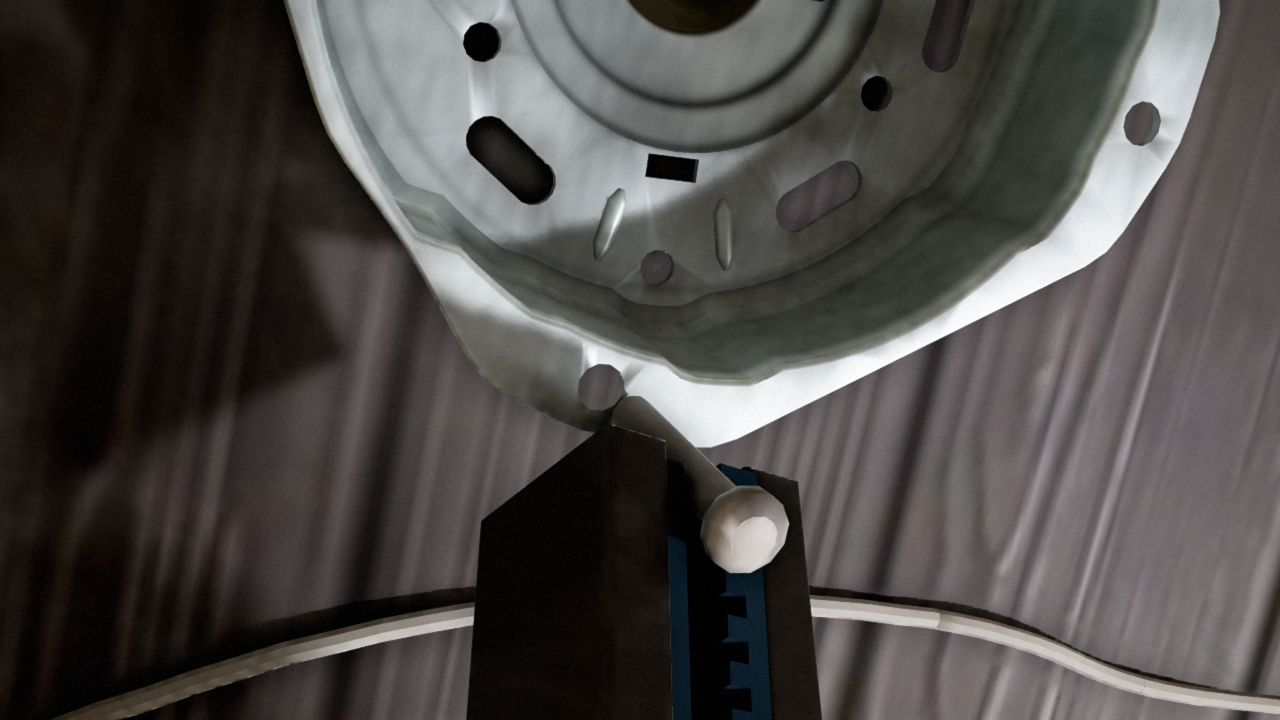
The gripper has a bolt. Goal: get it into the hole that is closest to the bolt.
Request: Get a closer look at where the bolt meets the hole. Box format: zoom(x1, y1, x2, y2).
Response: zoom(560, 340, 820, 600)
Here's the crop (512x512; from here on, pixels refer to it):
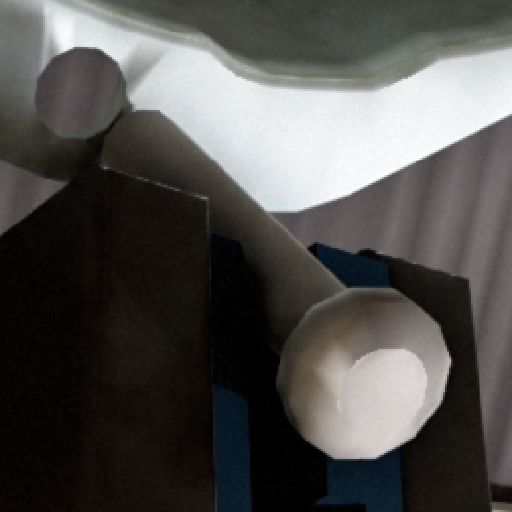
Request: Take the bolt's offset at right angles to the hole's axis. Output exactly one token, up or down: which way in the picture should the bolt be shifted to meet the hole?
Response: up
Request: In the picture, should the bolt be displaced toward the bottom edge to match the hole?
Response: No
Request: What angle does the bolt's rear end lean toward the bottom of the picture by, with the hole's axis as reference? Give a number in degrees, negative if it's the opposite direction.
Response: 7
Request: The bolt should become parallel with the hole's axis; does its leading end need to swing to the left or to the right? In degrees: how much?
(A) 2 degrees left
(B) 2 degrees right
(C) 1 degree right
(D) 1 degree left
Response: B
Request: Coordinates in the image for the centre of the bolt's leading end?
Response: [136, 143]
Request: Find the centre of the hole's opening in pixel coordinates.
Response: [80, 93]
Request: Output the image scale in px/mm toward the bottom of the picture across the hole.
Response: 19.6
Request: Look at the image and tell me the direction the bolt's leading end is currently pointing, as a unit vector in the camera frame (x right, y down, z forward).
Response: [-0.37, -0.34, 0.86]
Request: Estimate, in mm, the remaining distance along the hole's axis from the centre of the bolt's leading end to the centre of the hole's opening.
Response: 1.7 mm
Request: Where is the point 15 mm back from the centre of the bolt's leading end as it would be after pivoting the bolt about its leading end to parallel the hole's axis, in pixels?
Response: [247, 233]
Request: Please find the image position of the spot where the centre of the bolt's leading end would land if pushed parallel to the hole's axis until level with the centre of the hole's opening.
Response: [125, 135]
